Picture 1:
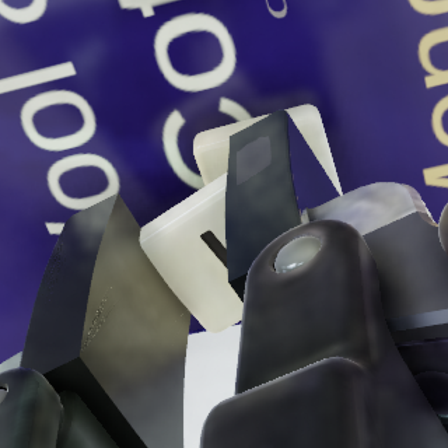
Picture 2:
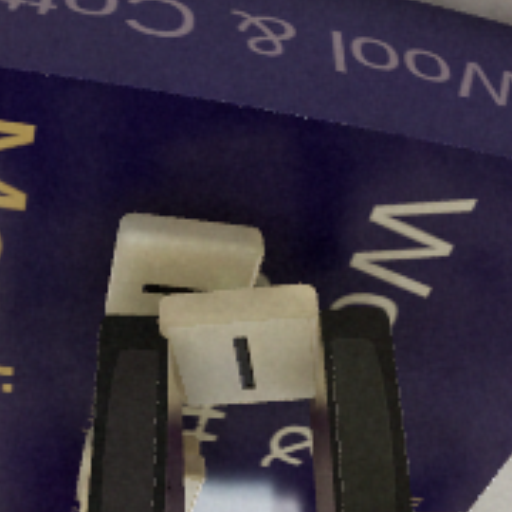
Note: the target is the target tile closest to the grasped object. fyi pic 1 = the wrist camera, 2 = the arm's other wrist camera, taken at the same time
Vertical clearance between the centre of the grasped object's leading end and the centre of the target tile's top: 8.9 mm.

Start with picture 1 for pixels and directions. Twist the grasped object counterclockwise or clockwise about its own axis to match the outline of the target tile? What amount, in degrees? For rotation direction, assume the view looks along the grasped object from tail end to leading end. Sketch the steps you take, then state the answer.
Across its leading end, its midline runs from [173, 278] to [282, 210]
Matched to the target tile, that would run from [163, 261] to [292, 227]
So it's rolled about 19° counterclockwise
So: 19 degrees clockwise
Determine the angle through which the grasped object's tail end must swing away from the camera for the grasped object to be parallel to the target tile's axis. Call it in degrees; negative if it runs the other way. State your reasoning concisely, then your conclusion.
Leading end at [227, 244]
10 mm back along its center line: [228, 283]
If it were straight, that would be at [227, 288]
The difference has a component of 5.0 px closer to the camera
At about 5.96 px/mm, that's 5.0 / 5.96 = 0.8 mm
Its tail end leans asin(0.8 / 10) = 5° that way, so its leading end points farther from the camera
So: 5
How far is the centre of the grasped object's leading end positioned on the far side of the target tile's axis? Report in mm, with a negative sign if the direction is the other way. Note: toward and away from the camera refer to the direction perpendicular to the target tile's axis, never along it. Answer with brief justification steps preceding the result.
Picture 1: leading end at [227, 244], target tile at [271, 185]
Picture 2: leading end at [244, 336], target tile at [182, 293]
Let g be the gap along the axis, d the offset away from picture 1's camera, and s the offset to the right in picture 1
s ≈ -6.8 mm
In picture 1 it looks 8.0 mm out along the axis: 0.53 g + 0.85 d + 0.04 s = 8.0
In picture 2 it looks 5.8 mm out along the axis: 0.71 g - 0.64 d - 0.29 s = 5.8
Solving: g = 9.1 mm, d = 4.1 mm
So: 4.1
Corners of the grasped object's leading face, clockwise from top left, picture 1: [133, 232], [243, 160], [320, 257], [212, 323]
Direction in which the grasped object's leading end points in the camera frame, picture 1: [0.02, -0.42, 0.91]
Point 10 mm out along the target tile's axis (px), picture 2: [183, 348]
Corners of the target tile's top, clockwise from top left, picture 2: [120, 231], [268, 249], [236, 346], [103, 333]
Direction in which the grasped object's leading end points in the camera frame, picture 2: [-0.04, -0.77, 0.63]
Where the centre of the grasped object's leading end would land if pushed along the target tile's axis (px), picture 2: [240, 286]
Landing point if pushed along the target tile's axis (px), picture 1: [227, 210]
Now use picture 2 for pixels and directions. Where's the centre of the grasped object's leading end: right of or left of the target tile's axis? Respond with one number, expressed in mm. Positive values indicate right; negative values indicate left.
7.9
